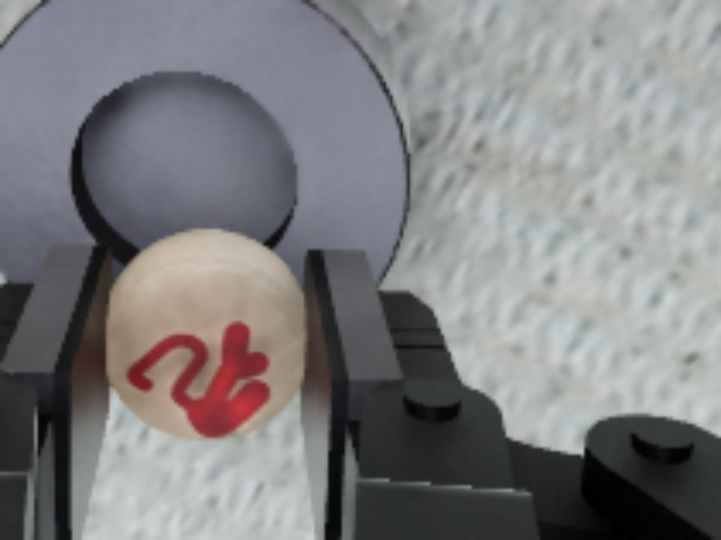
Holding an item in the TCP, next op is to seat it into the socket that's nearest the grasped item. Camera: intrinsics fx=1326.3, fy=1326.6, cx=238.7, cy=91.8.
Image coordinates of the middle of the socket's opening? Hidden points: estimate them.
(182, 181)
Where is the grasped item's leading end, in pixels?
(207, 313)
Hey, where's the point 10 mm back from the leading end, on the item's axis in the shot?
(205, 355)
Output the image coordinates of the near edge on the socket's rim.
(218, 78)
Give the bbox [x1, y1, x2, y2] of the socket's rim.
[70, 71, 296, 285]
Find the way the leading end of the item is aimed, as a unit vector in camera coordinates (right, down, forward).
[0.00, -0.33, 0.94]
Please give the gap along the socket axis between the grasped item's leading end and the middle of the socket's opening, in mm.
7.4 mm
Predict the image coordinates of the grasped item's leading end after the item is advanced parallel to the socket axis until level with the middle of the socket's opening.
(215, 286)
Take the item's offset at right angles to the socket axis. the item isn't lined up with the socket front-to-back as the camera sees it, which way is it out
back, away from the camera
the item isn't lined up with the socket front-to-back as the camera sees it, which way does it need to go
forward, toward the camera
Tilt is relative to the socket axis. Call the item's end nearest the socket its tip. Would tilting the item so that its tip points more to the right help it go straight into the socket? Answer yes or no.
yes
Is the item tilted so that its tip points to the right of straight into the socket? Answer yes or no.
no
